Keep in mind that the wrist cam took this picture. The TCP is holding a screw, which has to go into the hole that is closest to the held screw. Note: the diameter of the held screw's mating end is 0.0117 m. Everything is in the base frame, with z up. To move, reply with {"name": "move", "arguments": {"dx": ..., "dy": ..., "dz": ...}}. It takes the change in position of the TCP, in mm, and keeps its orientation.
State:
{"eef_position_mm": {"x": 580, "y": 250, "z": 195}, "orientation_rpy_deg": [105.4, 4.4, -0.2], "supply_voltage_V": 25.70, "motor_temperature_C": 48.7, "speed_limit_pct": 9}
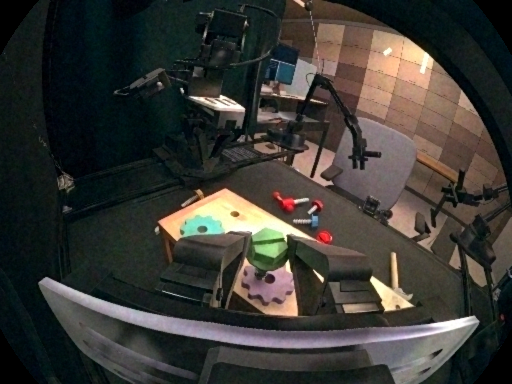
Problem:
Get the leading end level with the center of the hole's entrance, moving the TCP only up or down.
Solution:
{"name": "move", "arguments": {"dx": 0, "dy": 0, "dz": -4}}
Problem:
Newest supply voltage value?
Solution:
25.70 V
